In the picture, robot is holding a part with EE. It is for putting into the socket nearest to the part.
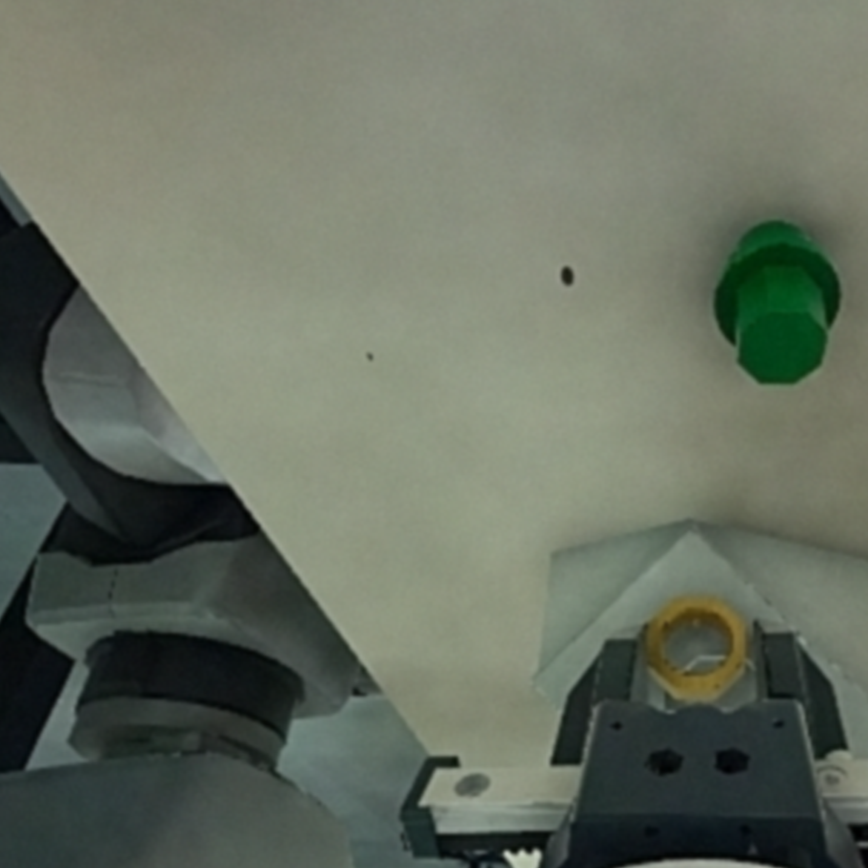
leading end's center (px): x=696, y=655
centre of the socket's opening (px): x=721, y=713
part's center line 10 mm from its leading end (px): x=695, y=641
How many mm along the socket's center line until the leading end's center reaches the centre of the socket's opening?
Can't tell exactly from nearly end-on: probably 2 to 24 mm. A look from the side would help.
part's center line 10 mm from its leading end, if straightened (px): x=696, y=649
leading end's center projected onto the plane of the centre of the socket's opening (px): x=696, y=657
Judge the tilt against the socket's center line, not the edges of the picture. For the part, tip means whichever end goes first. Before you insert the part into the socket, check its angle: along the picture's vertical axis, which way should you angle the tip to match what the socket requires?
Up
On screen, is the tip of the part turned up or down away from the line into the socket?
down
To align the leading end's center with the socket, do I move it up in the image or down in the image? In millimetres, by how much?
down, 16.1 mm
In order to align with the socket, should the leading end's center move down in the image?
yes
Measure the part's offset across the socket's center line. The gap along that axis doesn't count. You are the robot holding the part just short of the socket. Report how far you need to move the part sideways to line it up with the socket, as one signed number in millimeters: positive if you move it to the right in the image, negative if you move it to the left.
+7.3 mm
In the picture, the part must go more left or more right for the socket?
More right
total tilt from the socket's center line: 14.1°
